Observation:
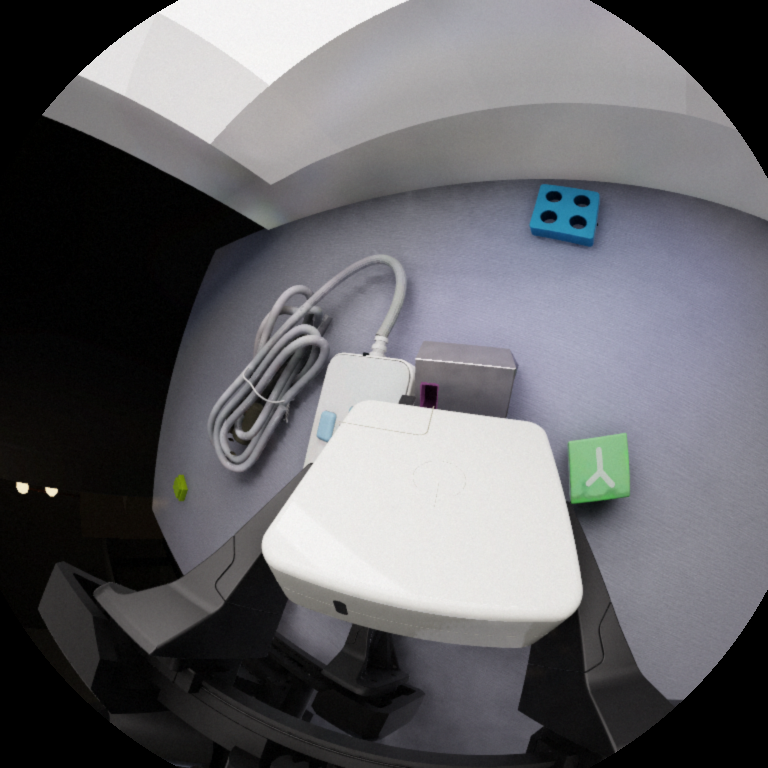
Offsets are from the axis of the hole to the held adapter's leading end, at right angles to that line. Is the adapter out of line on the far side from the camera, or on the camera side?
On the far side from the camera, 4.0 mm.
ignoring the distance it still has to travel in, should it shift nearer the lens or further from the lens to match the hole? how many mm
nearer the lens, 4.0 mm
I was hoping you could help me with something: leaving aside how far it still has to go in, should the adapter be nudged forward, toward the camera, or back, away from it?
forward
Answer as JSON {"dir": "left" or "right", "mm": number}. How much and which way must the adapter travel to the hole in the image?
{"dir": "right", "mm": 7.6}
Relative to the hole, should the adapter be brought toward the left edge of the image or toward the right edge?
It should be brought toward the right edge.
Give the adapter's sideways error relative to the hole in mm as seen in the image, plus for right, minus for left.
-7.6 mm
